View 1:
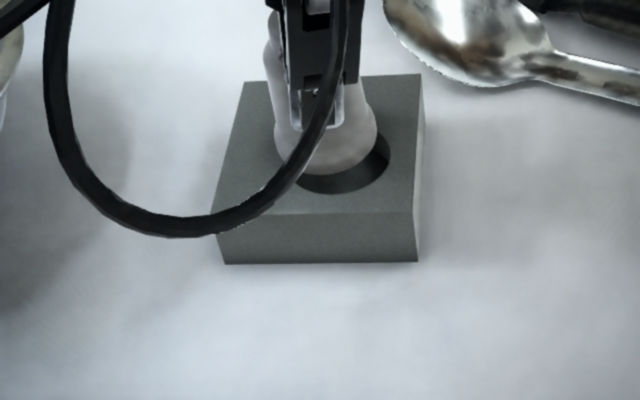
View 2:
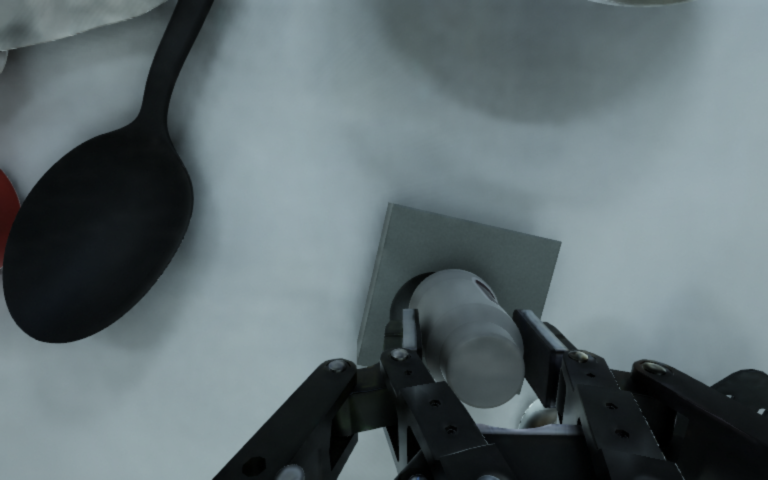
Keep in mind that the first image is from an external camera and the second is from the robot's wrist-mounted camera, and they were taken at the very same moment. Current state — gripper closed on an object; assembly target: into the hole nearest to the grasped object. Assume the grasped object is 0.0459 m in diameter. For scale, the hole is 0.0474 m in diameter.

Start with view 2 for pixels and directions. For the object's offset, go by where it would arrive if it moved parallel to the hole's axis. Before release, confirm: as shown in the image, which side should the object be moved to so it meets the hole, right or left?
Left
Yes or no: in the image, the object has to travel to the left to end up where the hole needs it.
Yes
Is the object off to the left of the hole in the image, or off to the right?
It's off to the right.
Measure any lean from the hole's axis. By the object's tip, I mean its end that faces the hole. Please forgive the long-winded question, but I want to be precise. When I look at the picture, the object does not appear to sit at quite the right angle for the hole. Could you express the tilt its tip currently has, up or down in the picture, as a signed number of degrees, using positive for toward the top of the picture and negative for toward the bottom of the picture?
-2°
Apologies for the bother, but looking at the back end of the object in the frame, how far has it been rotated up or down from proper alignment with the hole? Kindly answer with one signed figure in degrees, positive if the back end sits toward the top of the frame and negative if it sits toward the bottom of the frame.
+2°
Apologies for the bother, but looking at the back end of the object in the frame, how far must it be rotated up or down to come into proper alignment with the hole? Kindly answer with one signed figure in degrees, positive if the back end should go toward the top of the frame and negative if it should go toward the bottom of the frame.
-2°
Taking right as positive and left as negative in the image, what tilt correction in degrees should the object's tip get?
-6°
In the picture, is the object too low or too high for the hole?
It's too high in the picture.
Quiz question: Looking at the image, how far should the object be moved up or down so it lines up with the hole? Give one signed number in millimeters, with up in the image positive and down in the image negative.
-3.4 mm
